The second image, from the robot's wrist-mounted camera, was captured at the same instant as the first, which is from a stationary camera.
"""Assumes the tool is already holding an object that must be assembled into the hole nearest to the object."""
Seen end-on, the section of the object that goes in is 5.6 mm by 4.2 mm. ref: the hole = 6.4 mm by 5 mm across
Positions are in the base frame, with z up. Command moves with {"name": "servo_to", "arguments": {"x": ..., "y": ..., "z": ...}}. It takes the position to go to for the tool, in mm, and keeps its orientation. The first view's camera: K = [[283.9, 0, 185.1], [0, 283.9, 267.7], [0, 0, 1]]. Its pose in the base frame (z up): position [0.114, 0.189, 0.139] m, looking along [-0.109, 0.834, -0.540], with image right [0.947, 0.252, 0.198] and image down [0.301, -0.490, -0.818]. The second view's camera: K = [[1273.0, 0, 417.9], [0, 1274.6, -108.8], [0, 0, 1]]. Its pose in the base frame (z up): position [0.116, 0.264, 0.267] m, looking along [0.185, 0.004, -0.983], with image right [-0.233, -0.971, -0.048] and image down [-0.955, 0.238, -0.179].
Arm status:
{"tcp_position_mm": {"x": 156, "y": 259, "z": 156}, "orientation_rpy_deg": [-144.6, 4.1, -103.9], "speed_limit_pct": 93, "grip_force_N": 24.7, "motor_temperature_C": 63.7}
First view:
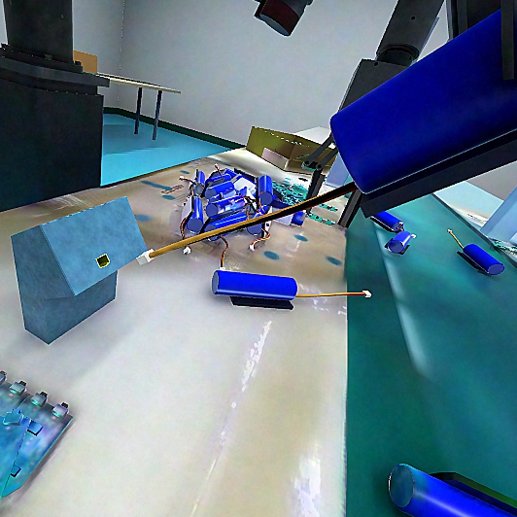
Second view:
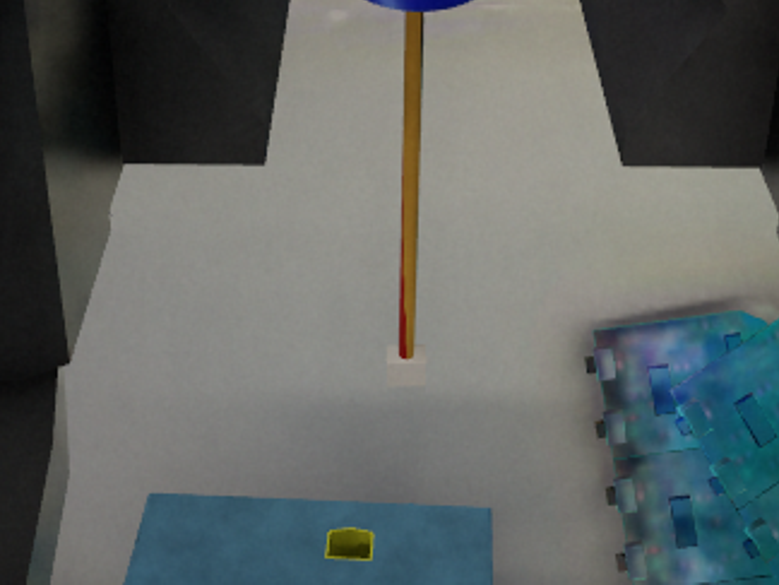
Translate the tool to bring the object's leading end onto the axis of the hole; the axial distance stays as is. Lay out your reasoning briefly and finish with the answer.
Now at {"x": 156, "y": 259, "z": 156}
Move by {"x": 2, "y": 8, "z": 0}
x: 156 + 2 = 158
y: 259 + 8 = 267
z: 156 + 0 = 156
=> {"name": "servo_to", "arguments": {"x": 158, "y": 267, "z": 156}}
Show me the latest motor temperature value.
63.7 C
